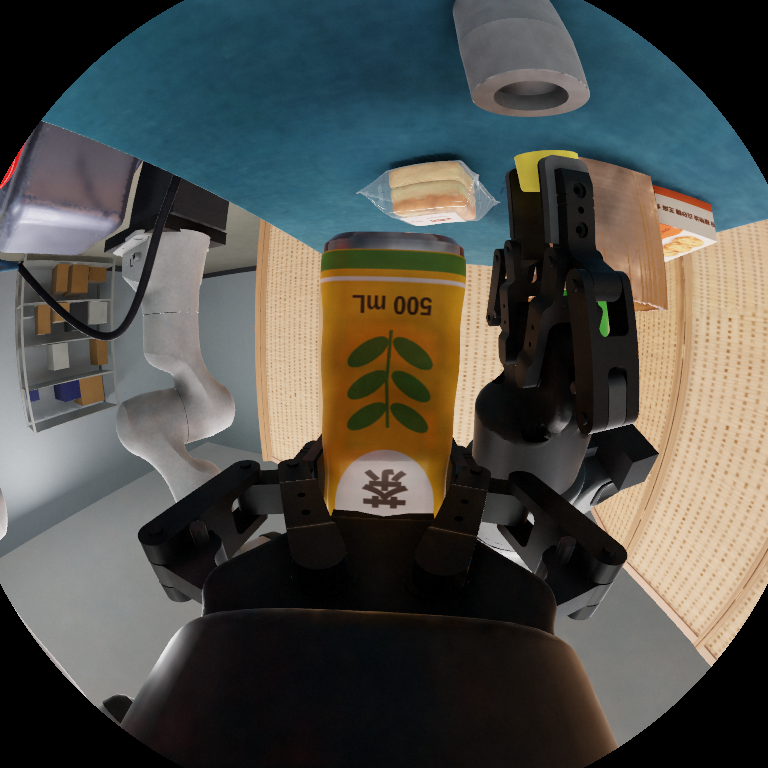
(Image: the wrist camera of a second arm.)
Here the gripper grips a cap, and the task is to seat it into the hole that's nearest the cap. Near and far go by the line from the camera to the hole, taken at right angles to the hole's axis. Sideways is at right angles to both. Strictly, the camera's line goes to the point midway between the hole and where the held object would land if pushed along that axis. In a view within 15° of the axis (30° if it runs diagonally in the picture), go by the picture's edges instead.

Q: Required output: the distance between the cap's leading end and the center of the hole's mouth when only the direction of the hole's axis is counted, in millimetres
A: 32.0 mm

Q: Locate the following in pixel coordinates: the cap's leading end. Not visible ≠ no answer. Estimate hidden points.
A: [545, 155]

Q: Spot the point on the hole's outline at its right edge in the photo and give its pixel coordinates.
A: [568, 96]

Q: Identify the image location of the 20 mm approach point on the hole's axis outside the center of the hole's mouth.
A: [539, 132]

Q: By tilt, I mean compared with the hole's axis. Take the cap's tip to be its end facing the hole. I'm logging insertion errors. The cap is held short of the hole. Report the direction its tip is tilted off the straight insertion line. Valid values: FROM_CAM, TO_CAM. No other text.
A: TO_CAM

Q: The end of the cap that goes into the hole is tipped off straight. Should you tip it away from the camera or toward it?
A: away

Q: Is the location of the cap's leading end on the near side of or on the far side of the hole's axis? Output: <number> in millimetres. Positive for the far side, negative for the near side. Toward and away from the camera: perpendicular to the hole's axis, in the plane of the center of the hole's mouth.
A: +0.9

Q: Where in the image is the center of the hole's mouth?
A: [531, 97]

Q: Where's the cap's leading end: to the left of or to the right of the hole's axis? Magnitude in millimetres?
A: right, 1.3 mm

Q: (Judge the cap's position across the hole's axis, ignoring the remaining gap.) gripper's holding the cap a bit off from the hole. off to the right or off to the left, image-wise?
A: to the right

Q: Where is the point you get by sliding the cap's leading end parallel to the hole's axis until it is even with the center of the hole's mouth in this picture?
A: [534, 97]

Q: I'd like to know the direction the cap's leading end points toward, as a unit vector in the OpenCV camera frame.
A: [-0.23, -0.84, -0.49]
